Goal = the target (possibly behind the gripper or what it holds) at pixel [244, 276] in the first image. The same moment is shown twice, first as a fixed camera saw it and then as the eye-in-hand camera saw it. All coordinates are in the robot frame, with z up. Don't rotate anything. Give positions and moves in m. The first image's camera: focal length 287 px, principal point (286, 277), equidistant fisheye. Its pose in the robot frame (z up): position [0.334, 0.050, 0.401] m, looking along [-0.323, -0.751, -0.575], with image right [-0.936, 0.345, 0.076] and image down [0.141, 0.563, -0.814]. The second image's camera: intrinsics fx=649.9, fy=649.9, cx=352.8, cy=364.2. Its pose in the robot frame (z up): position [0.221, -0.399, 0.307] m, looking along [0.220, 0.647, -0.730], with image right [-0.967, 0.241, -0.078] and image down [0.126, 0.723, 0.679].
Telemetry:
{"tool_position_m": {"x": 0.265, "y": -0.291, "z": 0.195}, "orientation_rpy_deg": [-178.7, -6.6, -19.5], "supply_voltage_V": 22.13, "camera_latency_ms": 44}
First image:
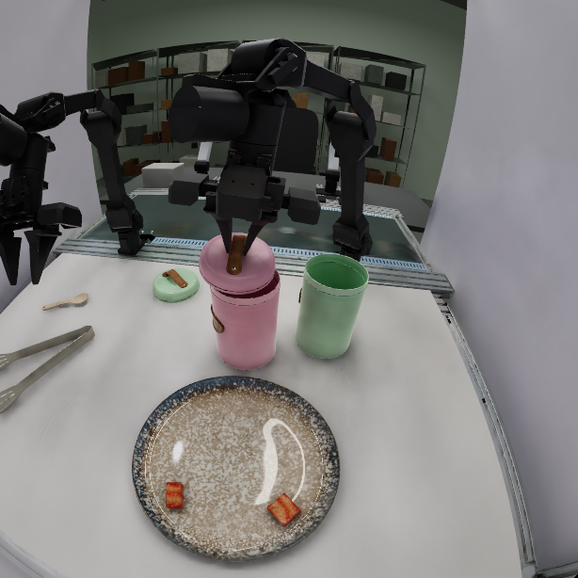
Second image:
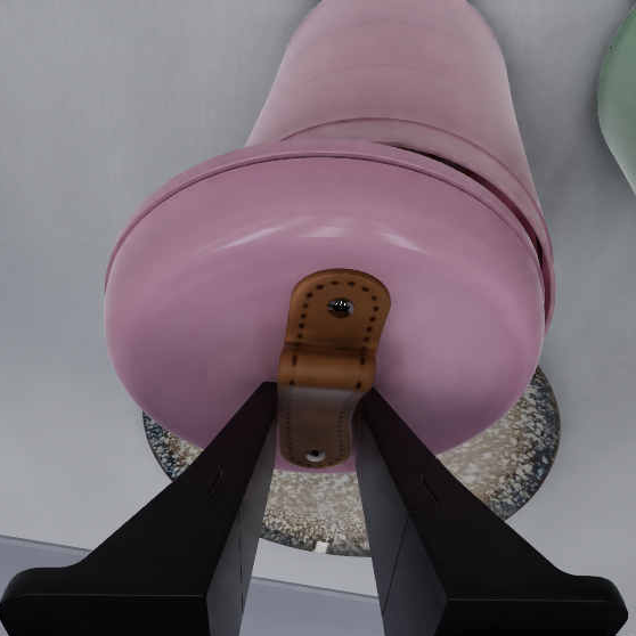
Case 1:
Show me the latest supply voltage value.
22.13 V
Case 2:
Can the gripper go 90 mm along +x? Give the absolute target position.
{"x": 0.355, "y": -0.291, "z": 0.195}
